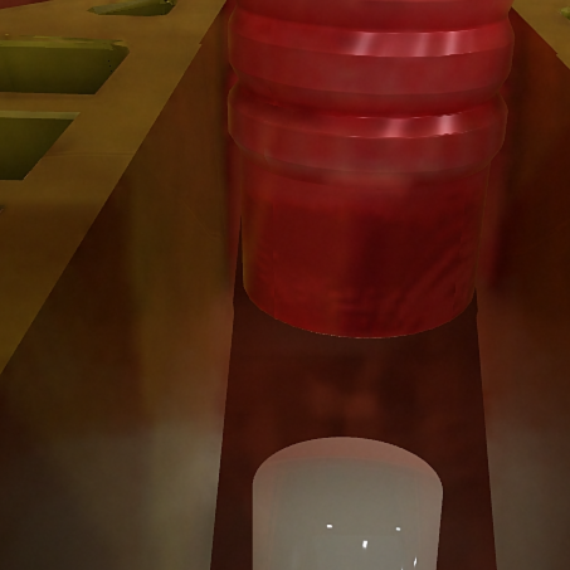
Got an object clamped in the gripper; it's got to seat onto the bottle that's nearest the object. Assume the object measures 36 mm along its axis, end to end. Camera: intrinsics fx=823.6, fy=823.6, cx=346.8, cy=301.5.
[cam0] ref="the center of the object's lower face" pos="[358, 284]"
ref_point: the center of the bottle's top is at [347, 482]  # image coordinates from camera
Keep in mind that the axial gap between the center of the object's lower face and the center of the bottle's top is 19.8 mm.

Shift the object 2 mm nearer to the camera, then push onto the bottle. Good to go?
Not yet. Swing the object's top 7° further from the camera, pivoting on its lower end. Then make that move, and slide it straight on.

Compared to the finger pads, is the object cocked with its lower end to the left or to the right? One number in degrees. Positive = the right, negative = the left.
0

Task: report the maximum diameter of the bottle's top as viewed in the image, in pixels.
193

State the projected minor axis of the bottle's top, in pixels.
107

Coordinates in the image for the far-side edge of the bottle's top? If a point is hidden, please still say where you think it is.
[350, 434]

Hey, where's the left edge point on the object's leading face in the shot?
[244, 279]

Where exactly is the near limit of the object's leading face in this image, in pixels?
[355, 343]

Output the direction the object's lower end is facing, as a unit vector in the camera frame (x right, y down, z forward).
[-0.04, 0.88, 0.47]

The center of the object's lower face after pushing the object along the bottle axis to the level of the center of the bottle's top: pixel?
[349, 473]

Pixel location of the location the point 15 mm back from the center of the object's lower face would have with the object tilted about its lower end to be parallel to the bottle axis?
[366, 116]
